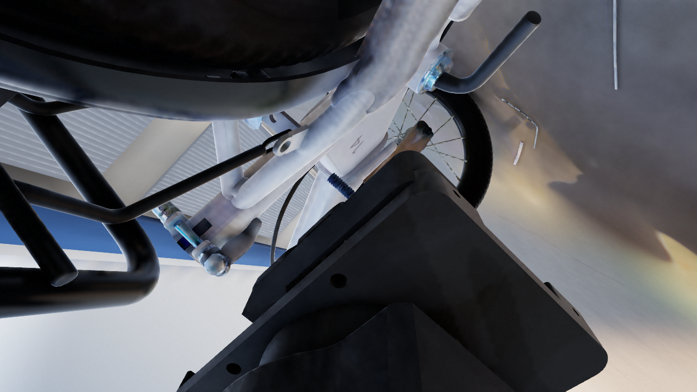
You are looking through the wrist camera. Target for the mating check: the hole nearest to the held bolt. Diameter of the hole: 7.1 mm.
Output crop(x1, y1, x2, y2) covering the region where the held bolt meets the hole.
crop(240, 100, 360, 220)
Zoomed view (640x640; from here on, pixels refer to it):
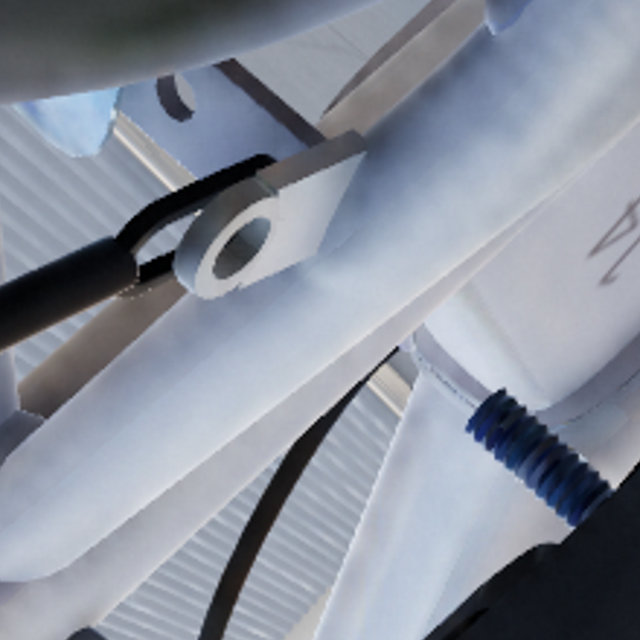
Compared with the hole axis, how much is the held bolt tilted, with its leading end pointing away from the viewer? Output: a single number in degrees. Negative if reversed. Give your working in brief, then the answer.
Leading end at (485, 410)
10 mm back along its center line: (563, 481)
If it were straight, that would be at (562, 482)
The difference has a component of 0.5 px away from the viewer
At about 2.36 px/mm, that's 0.5 / 2.36 = 0.2 mm
Its rear end leans asin(0.2 / 10) = 1° that way, so its leading end points toward the viewer
Answer: -1
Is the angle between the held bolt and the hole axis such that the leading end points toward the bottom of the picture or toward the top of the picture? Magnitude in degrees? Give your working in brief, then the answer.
Leading end at (485, 410)
10 mm back along its center line: (563, 481)
If it were straight, that would be at (562, 482)
The difference has a component of 1.0 px toward the top of the picture
At about 10.87 px/mm, that's 1.0 / 10.87 = 0.1 mm
Its rear end leans asin(0.1 / 10) = 1° that way, so its leading end points toward the bottom of the picture
Answer: Down, 1 degree
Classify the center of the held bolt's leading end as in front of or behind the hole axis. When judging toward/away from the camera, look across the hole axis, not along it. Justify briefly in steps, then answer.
Leading end at (485, 410), hole at (241, 248)
Gap along the axis ≈ 25.8 mm
Pushed straight in, it lands at (293, 233)
Its miss has a component of 27.8 px away from the viewer
Scale that way ≈ 4.17 px/mm
Offset = 27.8 / 4.17 = 6.7 mm
Answer: Behind
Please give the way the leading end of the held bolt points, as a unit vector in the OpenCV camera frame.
[-0.73, -0.66, 0.18]
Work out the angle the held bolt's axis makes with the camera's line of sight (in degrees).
76 degrees
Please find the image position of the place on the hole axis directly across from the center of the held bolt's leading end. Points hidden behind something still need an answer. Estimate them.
(439, 431)
